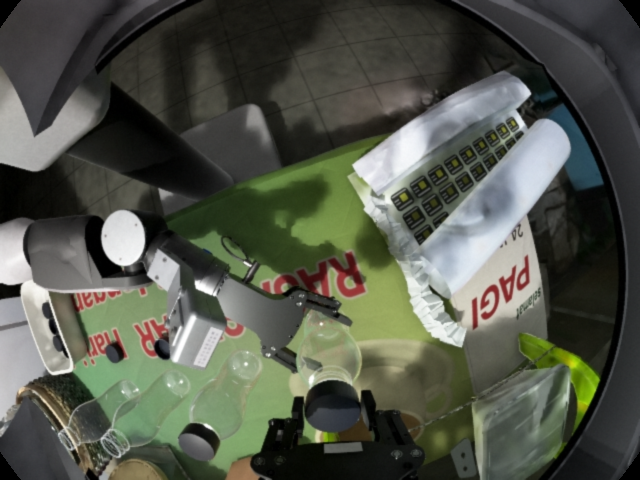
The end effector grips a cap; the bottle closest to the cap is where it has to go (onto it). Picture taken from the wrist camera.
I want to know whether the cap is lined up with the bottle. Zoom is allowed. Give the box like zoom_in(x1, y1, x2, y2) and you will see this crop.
zoom_in(290, 350, 390, 450)
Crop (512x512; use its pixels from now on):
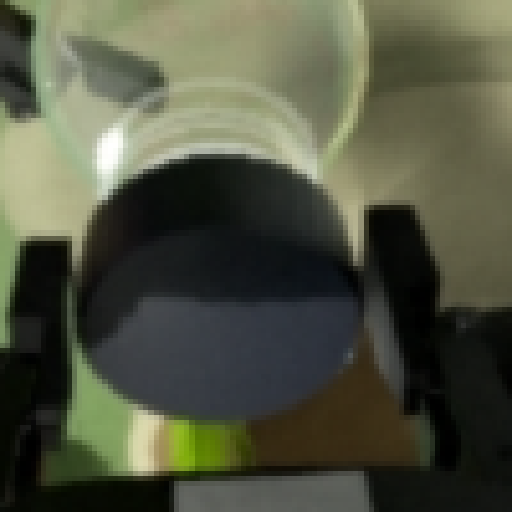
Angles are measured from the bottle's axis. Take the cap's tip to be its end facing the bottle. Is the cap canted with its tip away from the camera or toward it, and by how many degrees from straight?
Tip toward the camera, 5°
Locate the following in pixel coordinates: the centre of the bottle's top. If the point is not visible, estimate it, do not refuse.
(215, 236)
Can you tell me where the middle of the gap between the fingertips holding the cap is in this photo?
(218, 270)
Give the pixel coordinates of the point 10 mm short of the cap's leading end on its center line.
(218, 298)
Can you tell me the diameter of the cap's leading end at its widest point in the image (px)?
271
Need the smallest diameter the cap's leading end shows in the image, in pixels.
199
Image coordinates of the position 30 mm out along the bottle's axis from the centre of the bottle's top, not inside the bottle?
(226, 349)
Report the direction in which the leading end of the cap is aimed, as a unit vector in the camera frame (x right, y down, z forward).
[-0.01, -0.06, 1.00]
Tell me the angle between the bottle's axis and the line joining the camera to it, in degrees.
33
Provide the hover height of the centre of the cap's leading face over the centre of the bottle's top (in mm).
6.6
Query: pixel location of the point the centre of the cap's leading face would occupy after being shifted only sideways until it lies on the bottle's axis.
(217, 258)
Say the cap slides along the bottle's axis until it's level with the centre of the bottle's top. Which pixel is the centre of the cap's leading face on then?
(213, 235)
